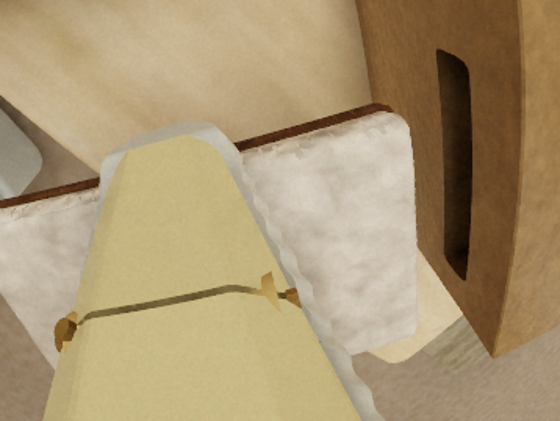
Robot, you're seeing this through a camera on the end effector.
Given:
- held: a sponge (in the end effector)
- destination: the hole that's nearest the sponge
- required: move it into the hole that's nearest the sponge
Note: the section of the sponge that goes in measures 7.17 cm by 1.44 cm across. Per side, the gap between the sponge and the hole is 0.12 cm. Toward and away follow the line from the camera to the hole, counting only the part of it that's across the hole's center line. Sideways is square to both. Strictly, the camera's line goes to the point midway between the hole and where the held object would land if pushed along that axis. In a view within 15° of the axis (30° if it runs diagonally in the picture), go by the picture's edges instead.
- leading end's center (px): (413, 230)
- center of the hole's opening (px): (457, 177)
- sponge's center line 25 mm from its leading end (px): (320, 260)
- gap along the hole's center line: 21 mm
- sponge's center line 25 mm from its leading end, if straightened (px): (321, 260)
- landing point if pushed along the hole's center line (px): (479, 205)
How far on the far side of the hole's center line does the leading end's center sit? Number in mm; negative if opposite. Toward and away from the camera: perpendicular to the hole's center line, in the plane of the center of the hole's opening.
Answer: -9
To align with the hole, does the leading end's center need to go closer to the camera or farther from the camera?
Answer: farther
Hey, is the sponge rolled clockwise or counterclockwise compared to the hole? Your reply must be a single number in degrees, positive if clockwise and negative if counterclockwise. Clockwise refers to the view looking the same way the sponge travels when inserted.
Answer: 0
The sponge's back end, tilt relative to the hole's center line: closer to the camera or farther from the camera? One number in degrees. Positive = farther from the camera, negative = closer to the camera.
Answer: 1
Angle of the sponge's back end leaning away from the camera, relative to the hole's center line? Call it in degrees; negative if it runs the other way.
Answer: 1
